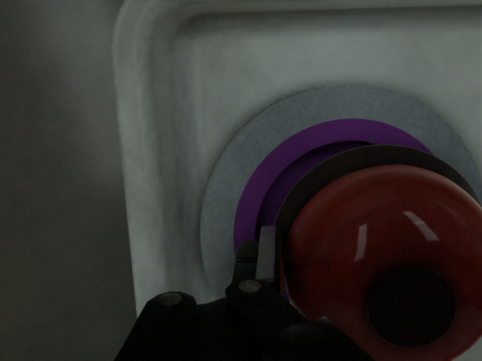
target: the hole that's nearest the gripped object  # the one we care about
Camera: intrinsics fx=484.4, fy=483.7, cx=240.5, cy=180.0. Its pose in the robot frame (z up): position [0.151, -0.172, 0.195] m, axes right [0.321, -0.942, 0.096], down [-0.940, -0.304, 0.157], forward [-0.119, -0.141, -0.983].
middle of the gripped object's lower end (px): (375, 244)
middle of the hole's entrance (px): (348, 234)
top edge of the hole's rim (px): (351, 140)
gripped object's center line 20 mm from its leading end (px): (388, 270)
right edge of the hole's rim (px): (438, 231)
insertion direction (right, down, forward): [-0.10, -0.16, 0.98]
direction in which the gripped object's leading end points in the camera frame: [0.07, -0.27, 0.96]
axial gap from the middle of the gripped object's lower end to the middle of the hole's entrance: 23 mm
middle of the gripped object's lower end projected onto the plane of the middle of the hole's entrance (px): (354, 227)
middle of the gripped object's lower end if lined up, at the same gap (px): (368, 251)
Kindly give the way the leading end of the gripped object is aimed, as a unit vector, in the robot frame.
[0.17, -0.12, -0.98]
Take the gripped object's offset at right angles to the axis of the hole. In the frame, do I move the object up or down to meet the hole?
down
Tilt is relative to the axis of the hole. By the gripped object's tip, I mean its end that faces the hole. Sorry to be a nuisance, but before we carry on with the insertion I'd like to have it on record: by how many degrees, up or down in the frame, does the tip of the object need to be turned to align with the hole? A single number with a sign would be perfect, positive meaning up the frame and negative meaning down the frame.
-6.9°
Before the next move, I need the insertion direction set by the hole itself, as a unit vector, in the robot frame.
[0.00, 0.00, -1.00]
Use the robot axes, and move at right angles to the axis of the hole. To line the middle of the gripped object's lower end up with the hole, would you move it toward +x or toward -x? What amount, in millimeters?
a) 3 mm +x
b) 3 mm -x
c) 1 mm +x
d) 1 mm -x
b
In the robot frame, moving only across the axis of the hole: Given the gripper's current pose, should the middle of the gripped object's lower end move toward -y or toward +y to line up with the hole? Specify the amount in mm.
1 mm +y
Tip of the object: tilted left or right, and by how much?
Right by 9.5°
